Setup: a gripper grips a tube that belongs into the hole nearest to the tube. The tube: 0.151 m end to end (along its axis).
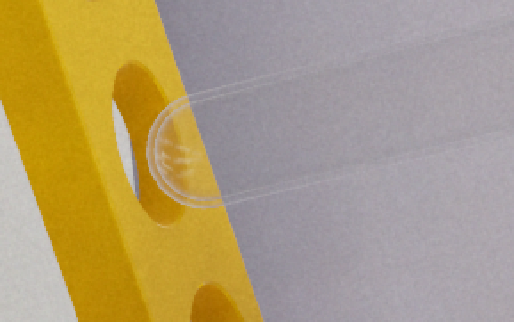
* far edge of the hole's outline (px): [180, 136]
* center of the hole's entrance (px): [150, 143]
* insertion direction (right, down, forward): [-0.91, 0.24, 0.35]
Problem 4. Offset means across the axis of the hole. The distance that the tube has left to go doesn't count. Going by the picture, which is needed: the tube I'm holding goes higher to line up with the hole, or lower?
higher
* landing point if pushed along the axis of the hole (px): [132, 168]
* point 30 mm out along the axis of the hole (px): [360, 90]
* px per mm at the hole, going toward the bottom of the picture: 7.6
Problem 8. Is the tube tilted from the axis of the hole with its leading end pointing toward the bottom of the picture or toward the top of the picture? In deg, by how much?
0°
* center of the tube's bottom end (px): [152, 163]
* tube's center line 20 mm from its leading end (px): [293, 128]
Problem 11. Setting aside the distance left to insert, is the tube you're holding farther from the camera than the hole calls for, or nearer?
Nearer
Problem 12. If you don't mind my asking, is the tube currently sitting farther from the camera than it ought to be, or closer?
closer
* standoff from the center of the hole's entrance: 2.9 mm
